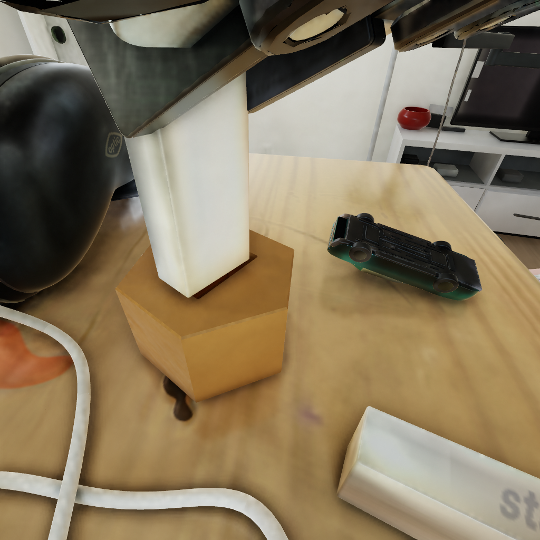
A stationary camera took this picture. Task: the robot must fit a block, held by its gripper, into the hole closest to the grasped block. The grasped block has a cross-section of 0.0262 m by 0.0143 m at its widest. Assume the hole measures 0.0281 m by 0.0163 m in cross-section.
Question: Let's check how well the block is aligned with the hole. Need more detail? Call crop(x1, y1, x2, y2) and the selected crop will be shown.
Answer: crop(90, 60, 400, 370)
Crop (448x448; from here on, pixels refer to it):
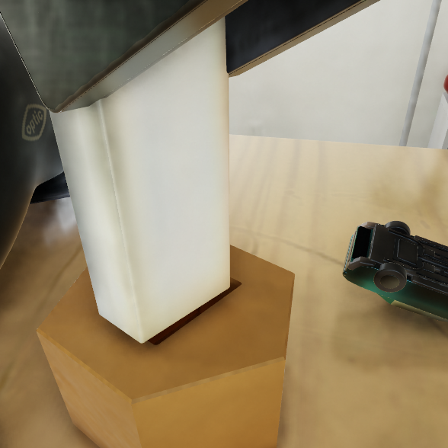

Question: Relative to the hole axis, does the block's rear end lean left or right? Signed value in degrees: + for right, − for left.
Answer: 0

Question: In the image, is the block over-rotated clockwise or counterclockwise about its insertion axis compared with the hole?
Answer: clockwise

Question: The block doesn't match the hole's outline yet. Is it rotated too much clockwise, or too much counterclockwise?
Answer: It's rotated too much clockwise.

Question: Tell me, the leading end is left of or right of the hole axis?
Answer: Left

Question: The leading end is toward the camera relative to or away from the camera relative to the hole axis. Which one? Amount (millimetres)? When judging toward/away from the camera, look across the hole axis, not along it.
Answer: Toward, 3 mm

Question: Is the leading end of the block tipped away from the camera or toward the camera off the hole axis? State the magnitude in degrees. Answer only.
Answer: Toward, 1°
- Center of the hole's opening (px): (178, 297)
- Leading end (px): (168, 300)
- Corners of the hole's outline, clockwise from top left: (105, 313), (195, 259), (243, 283), (156, 346)
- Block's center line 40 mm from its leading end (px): (145, 109)
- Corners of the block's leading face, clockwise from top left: (98, 315), (188, 265), (231, 287), (141, 345)
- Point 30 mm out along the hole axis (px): (164, 172)
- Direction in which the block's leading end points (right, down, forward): [-0.04, 0.79, 0.61]
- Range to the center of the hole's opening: 10.1 cm
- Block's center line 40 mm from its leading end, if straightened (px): (143, 110)
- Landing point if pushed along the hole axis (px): (169, 307)
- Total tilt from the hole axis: 1°
